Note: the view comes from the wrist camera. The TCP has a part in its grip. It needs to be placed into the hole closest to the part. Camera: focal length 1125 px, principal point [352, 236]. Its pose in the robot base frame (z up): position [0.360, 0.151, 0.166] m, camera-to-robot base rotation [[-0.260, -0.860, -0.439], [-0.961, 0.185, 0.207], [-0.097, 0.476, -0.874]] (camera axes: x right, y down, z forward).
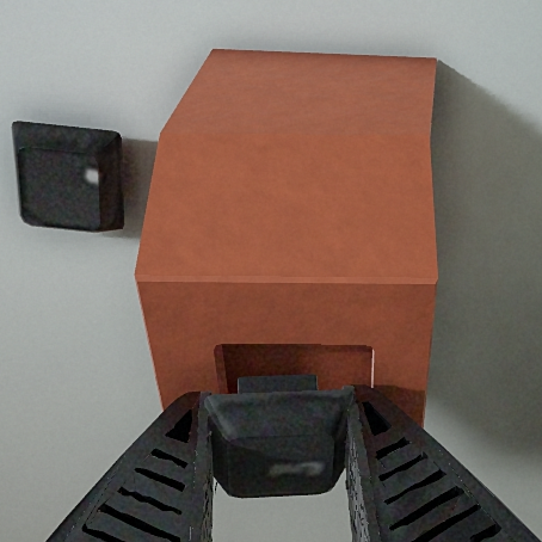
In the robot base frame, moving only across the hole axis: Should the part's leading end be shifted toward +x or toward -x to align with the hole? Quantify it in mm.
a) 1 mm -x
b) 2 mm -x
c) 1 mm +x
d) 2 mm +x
a
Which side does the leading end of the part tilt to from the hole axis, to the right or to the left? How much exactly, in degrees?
Left, 5 degrees
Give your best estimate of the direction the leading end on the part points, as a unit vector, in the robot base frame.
[0.34, 0.09, -0.93]
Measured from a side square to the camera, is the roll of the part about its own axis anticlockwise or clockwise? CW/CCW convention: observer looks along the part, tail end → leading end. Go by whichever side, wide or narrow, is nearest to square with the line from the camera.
Clockwise
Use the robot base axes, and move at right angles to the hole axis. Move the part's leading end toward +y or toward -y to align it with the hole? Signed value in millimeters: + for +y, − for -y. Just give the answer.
-2
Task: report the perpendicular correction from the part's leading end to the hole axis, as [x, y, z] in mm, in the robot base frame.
[-0.9, -2.2, -0.3]
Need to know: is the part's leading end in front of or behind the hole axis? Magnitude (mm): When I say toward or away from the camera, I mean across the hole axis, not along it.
0 mm
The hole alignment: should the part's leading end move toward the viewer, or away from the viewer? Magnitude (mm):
0 mm
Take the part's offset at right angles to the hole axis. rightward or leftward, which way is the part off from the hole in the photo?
leftward
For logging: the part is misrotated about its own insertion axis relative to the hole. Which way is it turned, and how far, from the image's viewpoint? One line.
clockwise 3 degrees
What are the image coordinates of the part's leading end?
[277, 398]
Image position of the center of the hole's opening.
[295, 391]
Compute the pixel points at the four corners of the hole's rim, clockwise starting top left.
[212, 343], [374, 344], [371, 434], [224, 432]
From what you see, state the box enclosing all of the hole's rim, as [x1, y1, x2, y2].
[212, 343, 374, 434]
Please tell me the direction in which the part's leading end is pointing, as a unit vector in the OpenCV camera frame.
[-0.09, -0.72, 0.68]
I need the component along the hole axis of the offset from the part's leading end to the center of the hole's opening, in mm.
1 mm
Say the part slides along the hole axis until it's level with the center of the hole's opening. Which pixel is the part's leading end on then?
[277, 389]
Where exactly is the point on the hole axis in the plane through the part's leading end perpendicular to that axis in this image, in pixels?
[295, 400]
